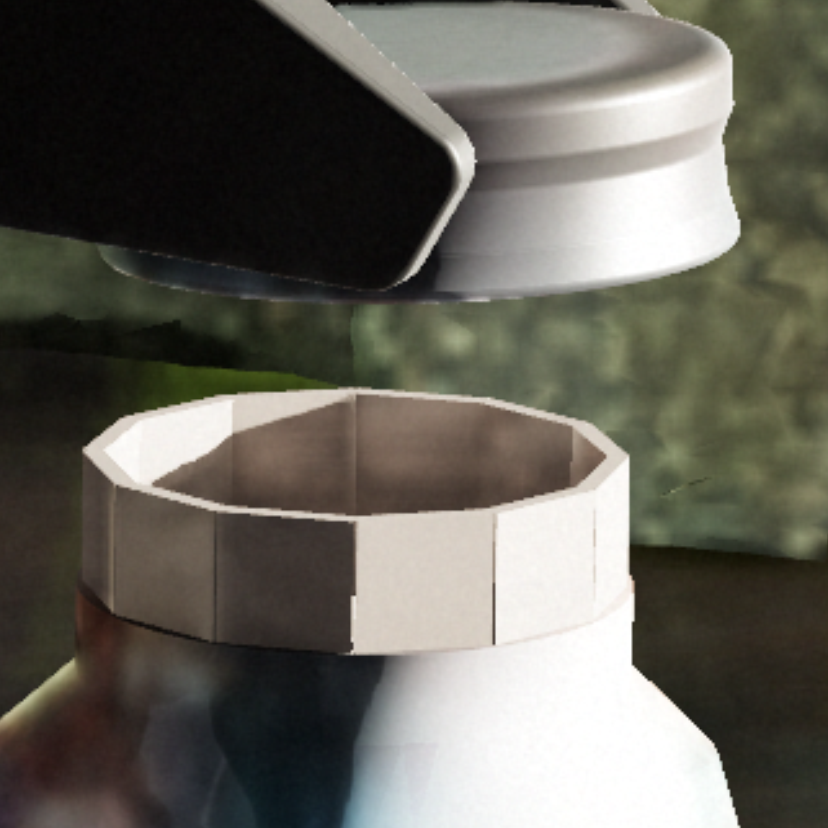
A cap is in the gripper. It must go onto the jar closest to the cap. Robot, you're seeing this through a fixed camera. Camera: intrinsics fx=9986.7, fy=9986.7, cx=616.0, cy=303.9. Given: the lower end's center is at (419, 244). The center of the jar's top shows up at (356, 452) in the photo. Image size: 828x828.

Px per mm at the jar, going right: 15.1
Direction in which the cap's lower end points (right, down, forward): [0.02, 0.98, 0.19]
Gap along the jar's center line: 14.8 mm
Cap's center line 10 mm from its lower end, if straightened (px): (421, 95)
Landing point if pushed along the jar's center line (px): (415, 462)
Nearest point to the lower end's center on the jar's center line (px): (359, 234)
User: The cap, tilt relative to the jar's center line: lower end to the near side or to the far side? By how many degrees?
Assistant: Near side, 2.2 deg
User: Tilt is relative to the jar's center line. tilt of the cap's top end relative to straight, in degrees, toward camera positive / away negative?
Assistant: -2.2°
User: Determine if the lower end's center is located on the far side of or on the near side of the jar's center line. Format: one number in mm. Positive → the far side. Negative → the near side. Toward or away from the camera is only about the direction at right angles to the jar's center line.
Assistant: -2.5
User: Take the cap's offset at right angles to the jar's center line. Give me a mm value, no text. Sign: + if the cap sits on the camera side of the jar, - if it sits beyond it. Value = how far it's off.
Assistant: 2.5
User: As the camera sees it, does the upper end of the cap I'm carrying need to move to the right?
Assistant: Yes
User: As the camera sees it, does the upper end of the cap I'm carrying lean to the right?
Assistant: No
